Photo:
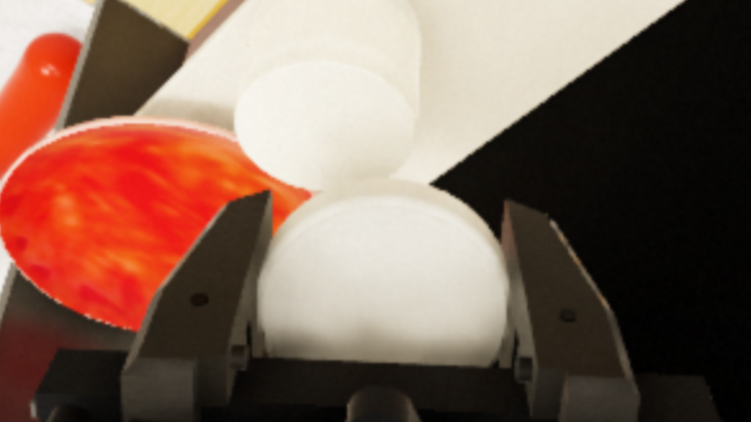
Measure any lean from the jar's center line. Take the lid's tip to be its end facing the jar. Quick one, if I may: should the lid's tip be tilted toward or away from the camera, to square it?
Toward

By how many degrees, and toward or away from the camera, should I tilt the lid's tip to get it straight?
23 degrees, toward the camera.

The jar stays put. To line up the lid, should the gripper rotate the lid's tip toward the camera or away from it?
Rotate the tip 23° toward the camera.

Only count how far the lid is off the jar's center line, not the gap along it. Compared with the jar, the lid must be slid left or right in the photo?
Left

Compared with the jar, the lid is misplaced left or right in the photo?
Right

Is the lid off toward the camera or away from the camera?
toward the camera

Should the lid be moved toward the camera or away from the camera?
away from the camera
